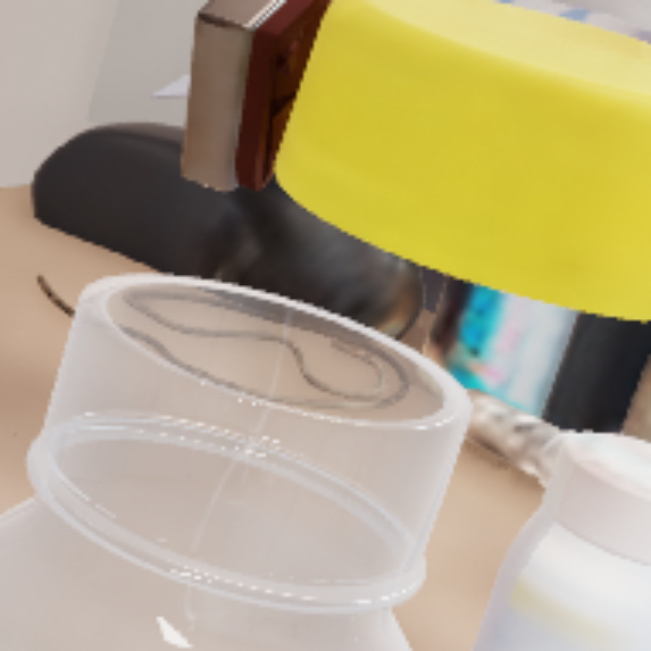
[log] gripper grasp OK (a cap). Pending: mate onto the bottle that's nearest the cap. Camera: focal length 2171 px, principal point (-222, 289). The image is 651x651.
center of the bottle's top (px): (273, 348)
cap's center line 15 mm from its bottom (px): (556, 69)
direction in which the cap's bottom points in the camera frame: [-0.21, 0.92, 0.32]
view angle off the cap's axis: 77°
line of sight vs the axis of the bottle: 74°
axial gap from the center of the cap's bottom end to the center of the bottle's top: 17.1 mm
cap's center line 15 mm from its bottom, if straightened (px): (556, 69)
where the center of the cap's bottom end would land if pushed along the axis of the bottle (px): (439, 412)

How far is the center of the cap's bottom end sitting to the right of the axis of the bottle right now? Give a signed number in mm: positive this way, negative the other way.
15.7

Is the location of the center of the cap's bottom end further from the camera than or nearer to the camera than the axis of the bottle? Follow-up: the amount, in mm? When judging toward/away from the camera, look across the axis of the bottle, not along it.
nearer, 3.8 mm

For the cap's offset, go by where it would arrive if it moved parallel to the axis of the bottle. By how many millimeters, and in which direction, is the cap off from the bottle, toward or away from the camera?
3.8 mm toward the camera
